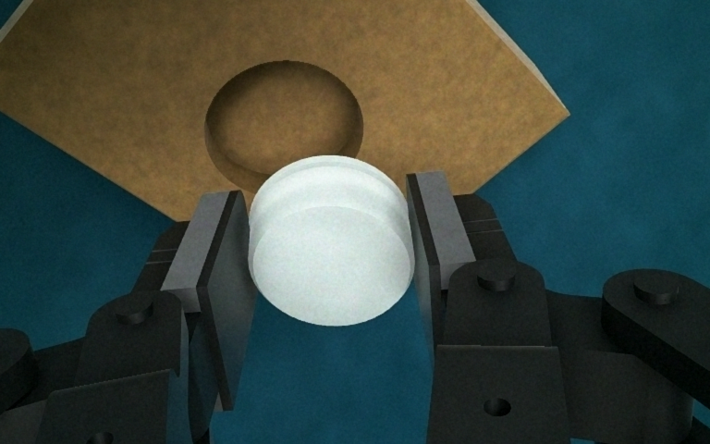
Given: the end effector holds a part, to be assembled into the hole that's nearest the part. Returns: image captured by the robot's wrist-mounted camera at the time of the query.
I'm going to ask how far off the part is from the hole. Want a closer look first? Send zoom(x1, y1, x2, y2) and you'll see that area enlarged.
zoom(110, 0, 540, 430)
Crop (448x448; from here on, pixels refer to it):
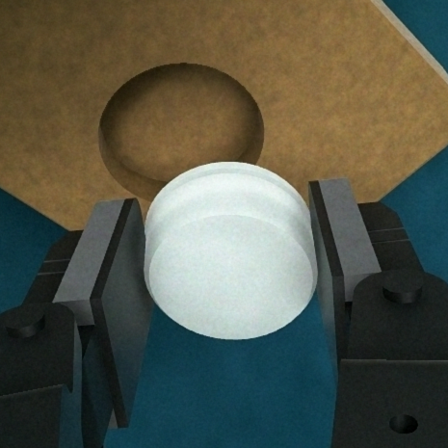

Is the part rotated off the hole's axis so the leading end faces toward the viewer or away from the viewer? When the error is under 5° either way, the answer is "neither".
neither

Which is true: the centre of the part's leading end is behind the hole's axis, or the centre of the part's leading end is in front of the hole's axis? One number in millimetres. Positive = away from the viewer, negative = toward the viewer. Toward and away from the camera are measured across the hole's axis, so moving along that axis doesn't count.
+1.8

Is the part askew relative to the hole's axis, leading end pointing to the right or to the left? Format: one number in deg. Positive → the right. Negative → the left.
+5

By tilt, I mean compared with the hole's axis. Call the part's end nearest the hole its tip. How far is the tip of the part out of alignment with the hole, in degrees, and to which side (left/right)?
5 degrees, right
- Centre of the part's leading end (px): (228, 231)
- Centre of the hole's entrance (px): (182, 139)
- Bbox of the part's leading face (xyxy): [145, 158, 311, 295]
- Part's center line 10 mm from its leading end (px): (229, 263)
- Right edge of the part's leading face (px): (312, 223)
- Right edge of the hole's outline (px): (264, 128)
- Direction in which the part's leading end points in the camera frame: [-0.03, -0.57, 0.82]
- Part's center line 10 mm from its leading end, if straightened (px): (234, 265)
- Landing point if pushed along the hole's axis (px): (213, 142)
